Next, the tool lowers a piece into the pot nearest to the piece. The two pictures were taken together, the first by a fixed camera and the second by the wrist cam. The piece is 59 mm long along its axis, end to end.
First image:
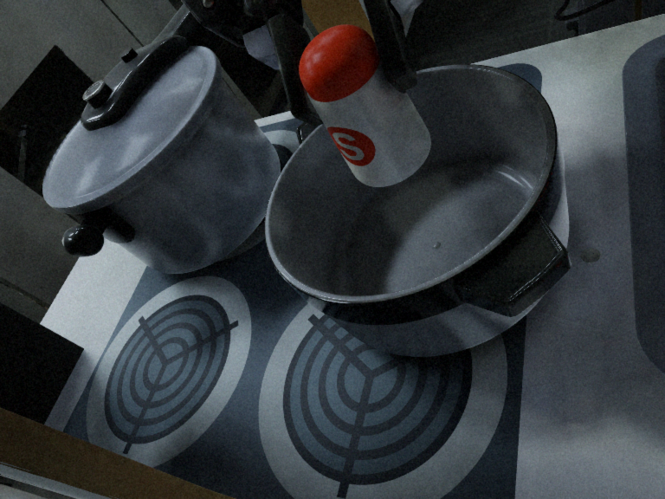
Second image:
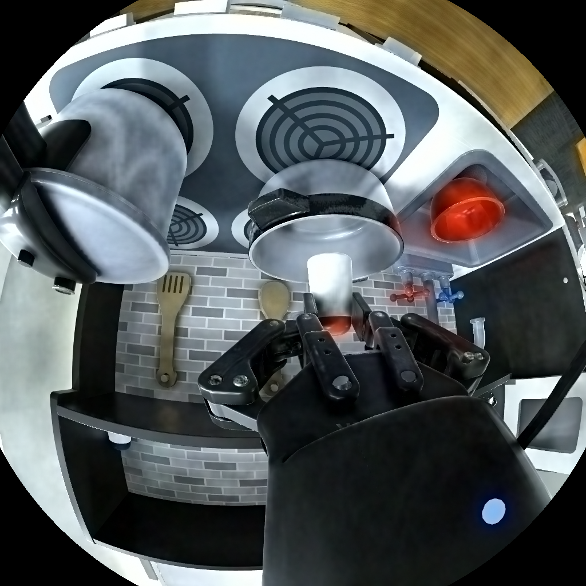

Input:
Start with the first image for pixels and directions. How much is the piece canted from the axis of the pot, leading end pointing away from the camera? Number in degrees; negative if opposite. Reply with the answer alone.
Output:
4
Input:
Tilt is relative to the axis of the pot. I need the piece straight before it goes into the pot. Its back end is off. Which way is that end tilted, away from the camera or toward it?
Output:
Toward the camera.
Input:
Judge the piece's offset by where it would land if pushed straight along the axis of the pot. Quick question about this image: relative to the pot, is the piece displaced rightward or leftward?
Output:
It's displaced rightward.
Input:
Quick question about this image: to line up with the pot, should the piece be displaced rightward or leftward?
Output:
It should be displaced leftward.
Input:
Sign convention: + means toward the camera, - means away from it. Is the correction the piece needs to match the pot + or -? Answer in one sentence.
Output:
The correction is +.
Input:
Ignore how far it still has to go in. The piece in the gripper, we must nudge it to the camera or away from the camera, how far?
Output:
To the camera, 4.9 mm.
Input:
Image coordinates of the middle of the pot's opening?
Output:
(392, 169)
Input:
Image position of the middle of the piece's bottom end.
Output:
(392, 155)
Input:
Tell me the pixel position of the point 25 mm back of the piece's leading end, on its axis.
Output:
(366, 112)
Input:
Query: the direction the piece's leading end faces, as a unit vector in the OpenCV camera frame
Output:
[0.46, 0.51, 0.73]
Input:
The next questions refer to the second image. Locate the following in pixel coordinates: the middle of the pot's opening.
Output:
(326, 259)
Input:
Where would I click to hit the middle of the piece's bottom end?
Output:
(329, 259)
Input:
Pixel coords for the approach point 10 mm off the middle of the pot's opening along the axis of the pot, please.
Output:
(327, 271)
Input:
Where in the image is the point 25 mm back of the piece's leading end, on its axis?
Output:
(331, 291)
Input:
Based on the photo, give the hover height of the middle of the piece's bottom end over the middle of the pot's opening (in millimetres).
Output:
2.2
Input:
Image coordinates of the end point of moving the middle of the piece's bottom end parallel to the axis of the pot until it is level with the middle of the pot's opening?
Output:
(329, 257)
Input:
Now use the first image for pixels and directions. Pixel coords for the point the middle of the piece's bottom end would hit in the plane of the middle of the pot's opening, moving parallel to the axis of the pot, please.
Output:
(394, 159)
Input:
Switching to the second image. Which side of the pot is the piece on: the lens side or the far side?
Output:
the lens side
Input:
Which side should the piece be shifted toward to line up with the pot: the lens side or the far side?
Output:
the far side
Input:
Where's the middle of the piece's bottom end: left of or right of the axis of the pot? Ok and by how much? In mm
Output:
1.9 mm right
